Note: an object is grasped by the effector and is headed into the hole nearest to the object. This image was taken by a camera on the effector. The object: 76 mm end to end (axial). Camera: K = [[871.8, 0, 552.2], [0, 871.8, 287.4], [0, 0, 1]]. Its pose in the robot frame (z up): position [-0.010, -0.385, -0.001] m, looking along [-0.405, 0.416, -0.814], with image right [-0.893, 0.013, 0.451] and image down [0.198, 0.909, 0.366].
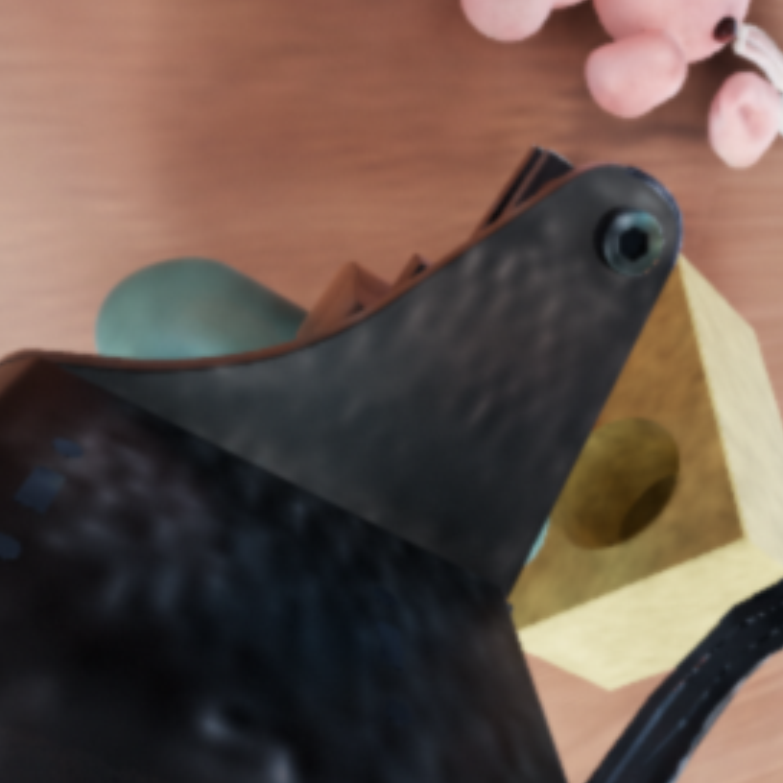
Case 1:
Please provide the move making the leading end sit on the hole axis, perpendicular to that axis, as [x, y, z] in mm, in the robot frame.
[-11.1, -10.2, -4.5]

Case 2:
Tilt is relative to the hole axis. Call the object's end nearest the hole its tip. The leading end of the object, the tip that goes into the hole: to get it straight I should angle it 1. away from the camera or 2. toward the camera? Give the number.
1

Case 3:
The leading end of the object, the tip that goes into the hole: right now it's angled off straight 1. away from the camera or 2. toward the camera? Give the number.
2

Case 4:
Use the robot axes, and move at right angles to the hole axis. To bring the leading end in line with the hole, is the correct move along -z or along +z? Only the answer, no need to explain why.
-z

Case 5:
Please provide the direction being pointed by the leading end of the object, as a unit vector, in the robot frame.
[-0.70, 0.62, 0.35]

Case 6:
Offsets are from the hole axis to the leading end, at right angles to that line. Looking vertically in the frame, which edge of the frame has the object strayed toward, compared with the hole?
The bottom edge

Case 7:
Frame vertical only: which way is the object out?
Toward the bottom
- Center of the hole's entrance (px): [610, 481]
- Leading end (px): [535, 544]
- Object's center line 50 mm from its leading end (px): [272, 384]
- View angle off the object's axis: 67°
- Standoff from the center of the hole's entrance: 8.7 mm
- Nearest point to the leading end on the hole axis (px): [581, 460]
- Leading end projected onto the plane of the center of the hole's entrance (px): [567, 562]
